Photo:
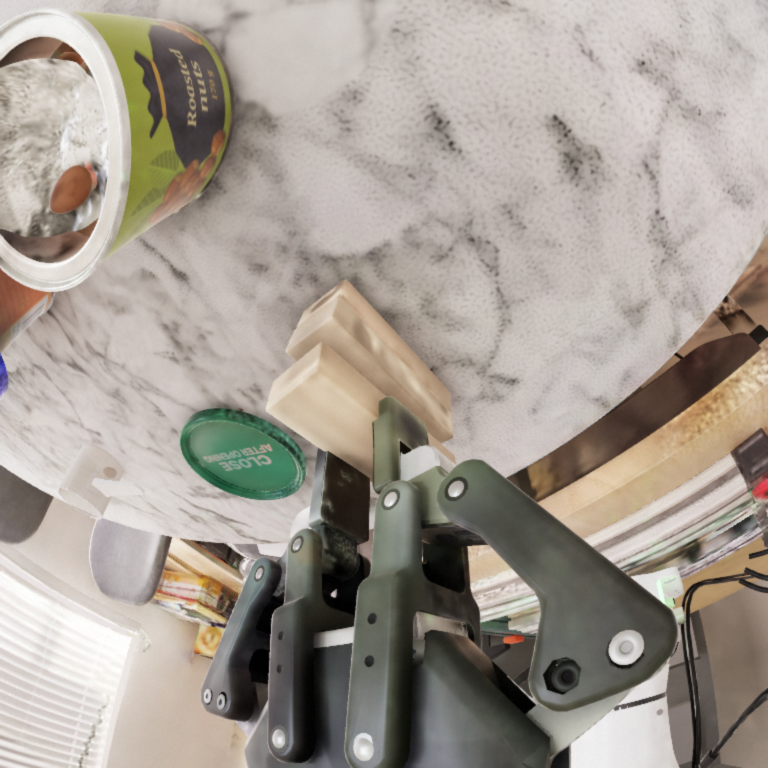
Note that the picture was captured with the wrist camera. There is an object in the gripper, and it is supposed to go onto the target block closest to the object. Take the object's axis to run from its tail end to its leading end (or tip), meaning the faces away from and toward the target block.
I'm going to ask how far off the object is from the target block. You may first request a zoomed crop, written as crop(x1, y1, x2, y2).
crop(190, 210, 500, 520)
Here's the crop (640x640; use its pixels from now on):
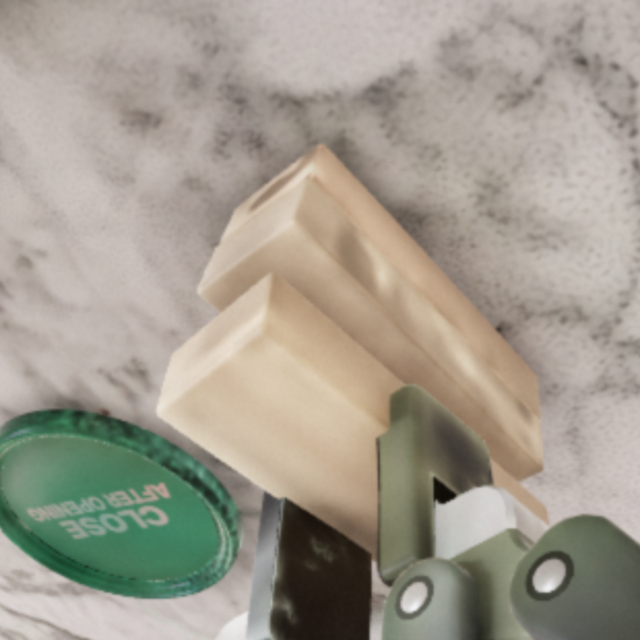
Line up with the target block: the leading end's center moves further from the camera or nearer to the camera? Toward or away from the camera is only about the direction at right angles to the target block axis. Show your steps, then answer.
Leading end at (376, 438), target block at (383, 390)
Gap along the axis ≈ 11.0 mm
Pushed straight on, it lands at (382, 395)
Its miss has a component of 5.9 px further from the camera
Scale that way ≈ 3.76 px/mm
Offset = 5.9 / 3.76 = 1.6 mm
Answer: nearer
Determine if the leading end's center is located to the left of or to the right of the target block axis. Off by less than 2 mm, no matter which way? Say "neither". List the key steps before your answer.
Leading end at (376, 438), target block at (383, 390)
Gap along the axis ≈ 11.0 mm
Pushed straight on, it lands at (382, 395)
Its miss has a component of 0.8 px to the left
Scale that way ≈ 5.29 px/mm
Offset = 0.8 / 5.29 = 0.2 mm
Answer: neither
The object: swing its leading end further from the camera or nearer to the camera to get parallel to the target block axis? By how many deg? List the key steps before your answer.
If it were straight, the object would be seen about 48° from end-on
It's seen about 45° from end-on
Its tail end leans 48 - 45 = 3° nearer to the camera, so its leading end points further from the camera
Answer: nearer, 3 degrees
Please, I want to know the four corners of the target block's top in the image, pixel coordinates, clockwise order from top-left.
(191, 292), (293, 216), (548, 471), (448, 514)
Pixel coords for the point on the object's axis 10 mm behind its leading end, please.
(377, 480)
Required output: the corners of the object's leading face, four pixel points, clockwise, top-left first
(170, 353), (273, 267), (547, 505), (449, 556)
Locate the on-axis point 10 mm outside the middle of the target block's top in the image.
(378, 428)
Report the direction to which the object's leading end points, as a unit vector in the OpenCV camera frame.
[-0.04, -0.64, 0.77]
